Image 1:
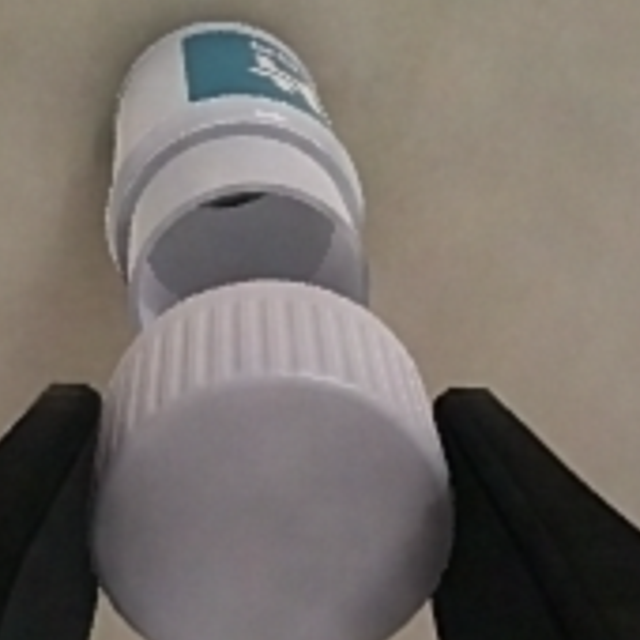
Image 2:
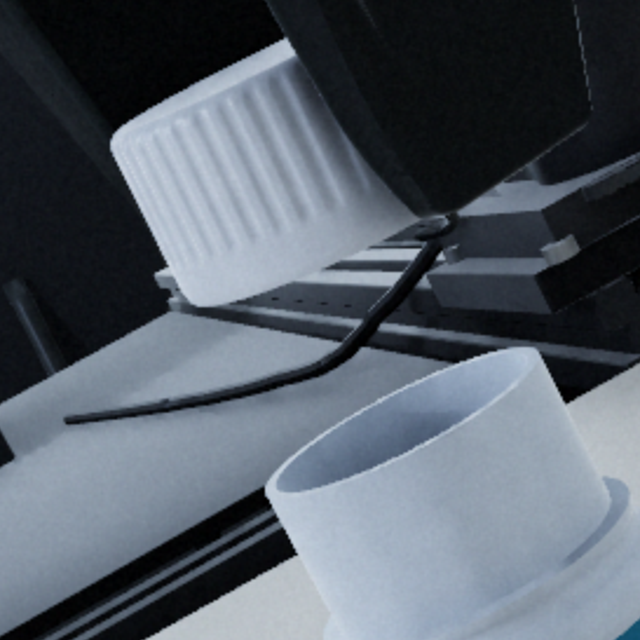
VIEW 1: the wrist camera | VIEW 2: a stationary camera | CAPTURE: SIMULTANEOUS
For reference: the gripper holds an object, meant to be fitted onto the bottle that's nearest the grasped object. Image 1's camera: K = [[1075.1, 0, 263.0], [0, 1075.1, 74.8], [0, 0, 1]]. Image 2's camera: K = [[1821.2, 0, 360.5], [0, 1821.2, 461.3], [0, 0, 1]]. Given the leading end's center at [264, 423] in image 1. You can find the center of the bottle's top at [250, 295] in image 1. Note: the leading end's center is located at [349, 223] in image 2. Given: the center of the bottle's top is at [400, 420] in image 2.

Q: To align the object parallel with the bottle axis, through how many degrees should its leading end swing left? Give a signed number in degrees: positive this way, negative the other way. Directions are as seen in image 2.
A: -1
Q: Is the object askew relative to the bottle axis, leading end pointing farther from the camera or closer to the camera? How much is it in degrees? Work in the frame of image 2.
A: Farther, 3°
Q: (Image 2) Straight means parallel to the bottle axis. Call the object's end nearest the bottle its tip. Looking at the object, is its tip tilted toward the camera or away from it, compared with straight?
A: away
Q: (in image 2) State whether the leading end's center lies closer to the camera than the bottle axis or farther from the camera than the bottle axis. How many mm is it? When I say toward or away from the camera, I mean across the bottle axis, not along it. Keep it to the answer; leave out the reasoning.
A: Farther, 3 mm
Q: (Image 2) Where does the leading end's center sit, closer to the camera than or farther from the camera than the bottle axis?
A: Farther
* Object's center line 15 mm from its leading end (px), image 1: [271, 515]
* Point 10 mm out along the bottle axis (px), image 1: [258, 336]
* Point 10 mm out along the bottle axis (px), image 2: [355, 333]
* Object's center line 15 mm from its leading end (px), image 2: [283, 85]
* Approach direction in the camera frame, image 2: [0.46, 0.86, 0.21]
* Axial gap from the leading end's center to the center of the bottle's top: 20 mm
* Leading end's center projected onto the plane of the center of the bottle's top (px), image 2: [437, 395]
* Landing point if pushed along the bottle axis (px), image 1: [248, 331]
